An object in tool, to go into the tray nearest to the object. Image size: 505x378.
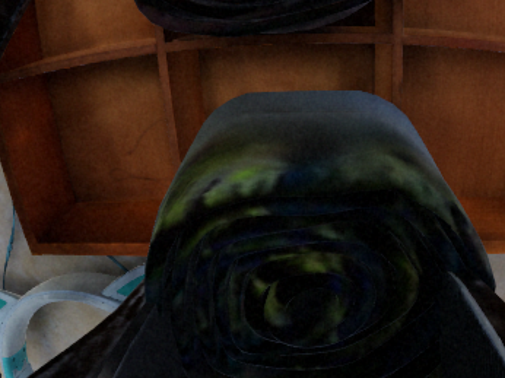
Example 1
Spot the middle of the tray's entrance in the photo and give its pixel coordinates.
(282, 151)
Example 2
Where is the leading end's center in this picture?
(311, 198)
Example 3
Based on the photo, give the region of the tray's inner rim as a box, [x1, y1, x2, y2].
[165, 42, 393, 244]
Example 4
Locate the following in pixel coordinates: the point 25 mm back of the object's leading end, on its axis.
(312, 241)
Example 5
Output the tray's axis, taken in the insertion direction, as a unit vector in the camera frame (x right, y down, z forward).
[0.05, -0.51, 0.86]
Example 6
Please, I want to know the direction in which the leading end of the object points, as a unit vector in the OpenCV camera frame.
[0.03, -0.58, 0.81]
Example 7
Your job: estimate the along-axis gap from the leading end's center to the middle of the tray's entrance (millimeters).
17.1
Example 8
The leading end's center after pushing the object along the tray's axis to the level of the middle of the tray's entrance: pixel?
(311, 179)
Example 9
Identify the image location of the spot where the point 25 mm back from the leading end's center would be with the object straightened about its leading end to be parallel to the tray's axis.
(310, 235)
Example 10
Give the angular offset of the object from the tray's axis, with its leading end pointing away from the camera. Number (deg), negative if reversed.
-5
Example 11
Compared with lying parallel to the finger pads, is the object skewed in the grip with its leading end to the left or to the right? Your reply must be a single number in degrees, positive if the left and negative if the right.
1
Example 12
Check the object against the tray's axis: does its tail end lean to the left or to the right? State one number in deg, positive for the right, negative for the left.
1
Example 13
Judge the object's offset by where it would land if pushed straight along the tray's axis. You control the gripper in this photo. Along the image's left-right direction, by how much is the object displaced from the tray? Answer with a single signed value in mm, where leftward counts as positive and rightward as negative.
-11.8 mm
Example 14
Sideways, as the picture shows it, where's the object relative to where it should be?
Too far right
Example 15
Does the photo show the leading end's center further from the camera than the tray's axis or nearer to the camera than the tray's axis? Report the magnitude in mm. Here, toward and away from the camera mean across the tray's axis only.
10.3 mm further
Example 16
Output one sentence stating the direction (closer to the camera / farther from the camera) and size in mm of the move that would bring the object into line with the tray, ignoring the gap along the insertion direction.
Move it 10.3 mm closer to the camera.
